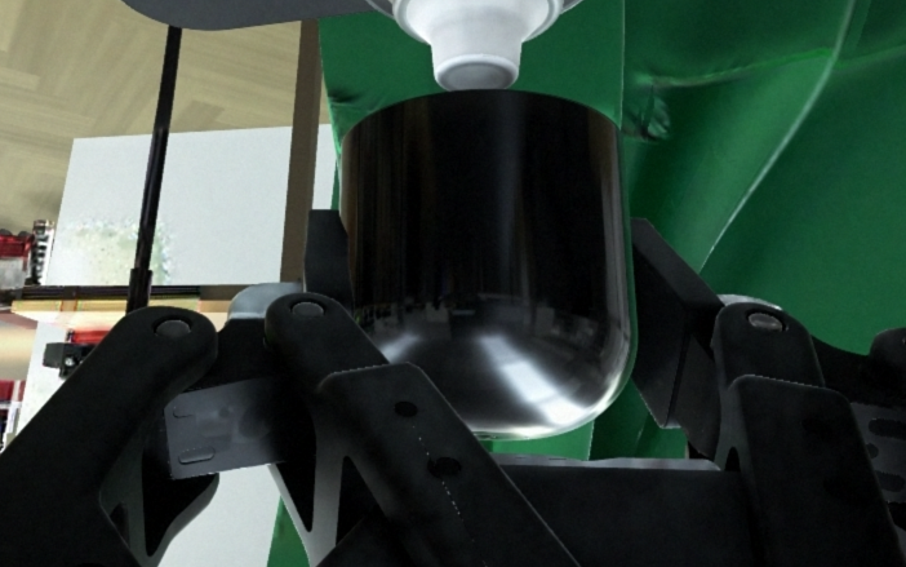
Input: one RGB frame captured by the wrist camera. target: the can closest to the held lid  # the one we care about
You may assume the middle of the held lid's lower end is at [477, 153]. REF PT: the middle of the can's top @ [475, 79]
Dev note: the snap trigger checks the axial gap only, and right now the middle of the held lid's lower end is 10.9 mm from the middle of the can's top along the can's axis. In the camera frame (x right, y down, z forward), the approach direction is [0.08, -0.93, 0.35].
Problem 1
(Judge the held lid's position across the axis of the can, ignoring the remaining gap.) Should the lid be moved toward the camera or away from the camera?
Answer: toward the camera

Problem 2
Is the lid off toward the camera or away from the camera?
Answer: away from the camera

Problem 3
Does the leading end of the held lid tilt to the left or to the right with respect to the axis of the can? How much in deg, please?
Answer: Left, 1 degree

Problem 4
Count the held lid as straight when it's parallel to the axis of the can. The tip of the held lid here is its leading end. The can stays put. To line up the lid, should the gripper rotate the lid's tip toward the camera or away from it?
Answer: Rotate the tip 2° toward the camera.
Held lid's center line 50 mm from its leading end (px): [483, 417]
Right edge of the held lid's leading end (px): [622, 150]
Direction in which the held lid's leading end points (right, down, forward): [0.07, -0.92, 0.39]
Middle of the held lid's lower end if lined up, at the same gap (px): [475, 132]
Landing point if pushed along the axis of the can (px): [477, 102]
